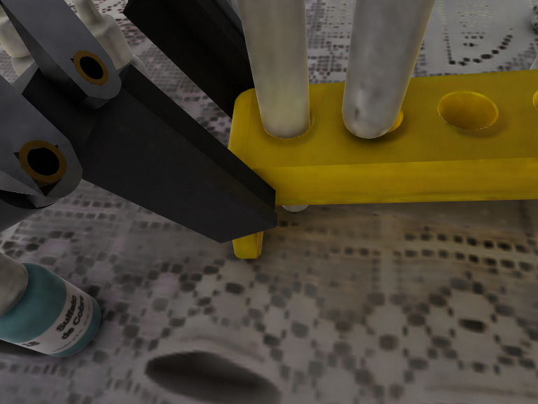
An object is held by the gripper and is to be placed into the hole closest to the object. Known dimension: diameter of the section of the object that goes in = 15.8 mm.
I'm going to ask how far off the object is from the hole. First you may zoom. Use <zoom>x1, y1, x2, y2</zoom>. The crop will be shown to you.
<zoom>240, 0, 510, 270</zoom>
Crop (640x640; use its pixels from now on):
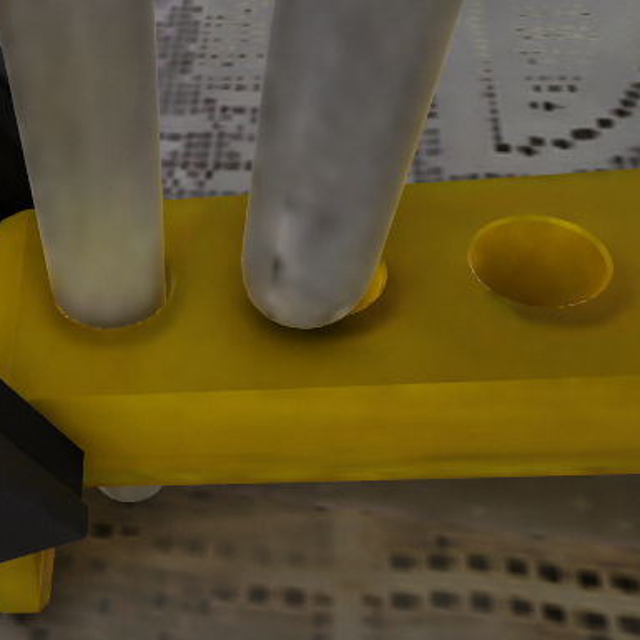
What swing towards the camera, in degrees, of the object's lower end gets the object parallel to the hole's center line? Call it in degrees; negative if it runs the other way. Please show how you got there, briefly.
Lower end at [299, 296]
30 mm back along its center line: [349, 74]
If it were straight, that would be at [332, 72]
The difference has a component of 1.0 px nearer to the camera
At about 5.98 px/mm, that's 1.0 / 5.98 = 0.2 mm
Its upper end leans asin(0.2 / 30) = 0° that way
Answer: 0
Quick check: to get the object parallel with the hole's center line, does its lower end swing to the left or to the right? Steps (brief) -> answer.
Lower end at [299, 296]
30 mm back along its center line: [349, 74]
If it were straight, that would be at [332, 72]
The difference has a component of 17.2 px to the right
At about 10.64 px/mm, that's 17.2 / 10.64 = 1.6 mm
Its upper end leans asin(1.6 / 30) = 3° that way, so its lower end points to the left
Answer: Right
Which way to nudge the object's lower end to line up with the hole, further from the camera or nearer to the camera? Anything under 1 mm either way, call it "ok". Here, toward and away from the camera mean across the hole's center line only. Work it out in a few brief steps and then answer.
Lower end at [299, 296], hole at [319, 271]
Gap along the axis ≈ 1.3 mm
Pushed straight in, it lands at [298, 304]
Its miss has a component of 34.7 px nearer to the camera
Scale that way ≈ 5.49 px/mm
Offset = 34.7 / 5.49 = 6.3 mm
Answer: Further
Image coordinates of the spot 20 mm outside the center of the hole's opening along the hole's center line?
[341, 136]
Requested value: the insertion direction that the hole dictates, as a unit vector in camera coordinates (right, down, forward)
[0.12, 0.55, 0.82]
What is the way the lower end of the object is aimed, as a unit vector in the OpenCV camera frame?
[0.07, 0.54, 0.84]
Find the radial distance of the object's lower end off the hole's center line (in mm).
6.6 mm
